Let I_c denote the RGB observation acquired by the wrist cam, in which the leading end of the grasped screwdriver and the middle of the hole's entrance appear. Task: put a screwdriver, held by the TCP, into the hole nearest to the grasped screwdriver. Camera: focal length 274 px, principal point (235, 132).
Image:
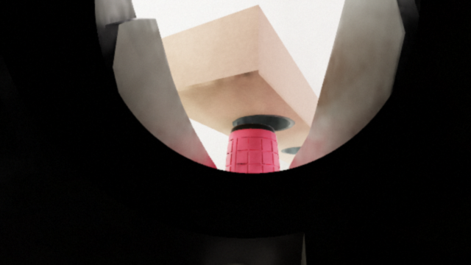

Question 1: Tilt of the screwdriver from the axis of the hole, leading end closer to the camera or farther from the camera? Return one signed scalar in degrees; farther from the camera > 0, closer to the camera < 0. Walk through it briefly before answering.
If it were straight, the screwdriver would be seen about 74° from end-on
It's seen about 73° from end-on
Its tail end leans 74 - 73 = 1° closer to the camera, so its leading end points farther from the camera
Final answer: 1

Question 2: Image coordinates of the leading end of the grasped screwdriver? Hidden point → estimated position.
(252, 127)

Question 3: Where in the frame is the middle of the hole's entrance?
(263, 124)

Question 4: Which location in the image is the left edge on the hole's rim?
(236, 124)

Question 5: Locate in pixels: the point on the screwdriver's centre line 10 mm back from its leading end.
(252, 151)

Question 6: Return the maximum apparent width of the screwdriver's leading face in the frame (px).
42

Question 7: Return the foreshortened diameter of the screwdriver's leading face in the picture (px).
13

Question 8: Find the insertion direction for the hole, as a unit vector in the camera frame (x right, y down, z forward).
[0.02, -0.97, 0.26]

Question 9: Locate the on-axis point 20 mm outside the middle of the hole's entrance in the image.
(263, 172)

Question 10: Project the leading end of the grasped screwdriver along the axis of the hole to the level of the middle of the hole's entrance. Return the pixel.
(252, 122)

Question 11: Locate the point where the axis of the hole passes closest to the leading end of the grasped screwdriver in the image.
(263, 129)
